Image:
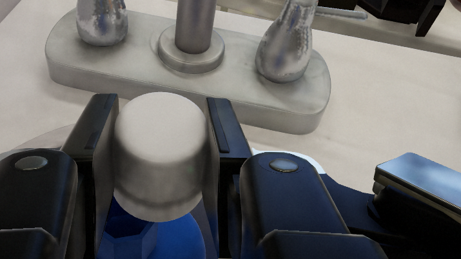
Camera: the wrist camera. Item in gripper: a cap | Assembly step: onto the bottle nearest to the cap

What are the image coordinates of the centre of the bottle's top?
(123, 209)
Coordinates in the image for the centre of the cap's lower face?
(158, 177)
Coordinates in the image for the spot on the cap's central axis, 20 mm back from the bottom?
(161, 131)
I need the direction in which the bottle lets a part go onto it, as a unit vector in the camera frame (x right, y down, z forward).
[-0.10, 0.70, 0.71]
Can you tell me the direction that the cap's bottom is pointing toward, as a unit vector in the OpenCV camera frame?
[-0.10, 0.69, 0.72]
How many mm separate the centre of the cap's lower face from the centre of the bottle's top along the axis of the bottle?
14 mm
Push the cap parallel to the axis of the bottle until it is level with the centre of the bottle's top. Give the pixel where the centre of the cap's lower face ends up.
(157, 204)
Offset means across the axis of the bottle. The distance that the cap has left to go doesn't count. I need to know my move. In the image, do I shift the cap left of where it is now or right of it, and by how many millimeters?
Left of it, 10 mm
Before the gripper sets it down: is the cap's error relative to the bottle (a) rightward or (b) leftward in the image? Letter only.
a
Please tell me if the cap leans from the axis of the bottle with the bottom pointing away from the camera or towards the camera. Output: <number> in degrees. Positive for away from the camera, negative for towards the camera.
+1
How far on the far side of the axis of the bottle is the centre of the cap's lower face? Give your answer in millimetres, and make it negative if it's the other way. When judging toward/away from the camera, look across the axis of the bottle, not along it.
+1
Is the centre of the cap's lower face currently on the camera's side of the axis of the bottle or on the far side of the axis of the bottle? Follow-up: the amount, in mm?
Far side, 1 mm
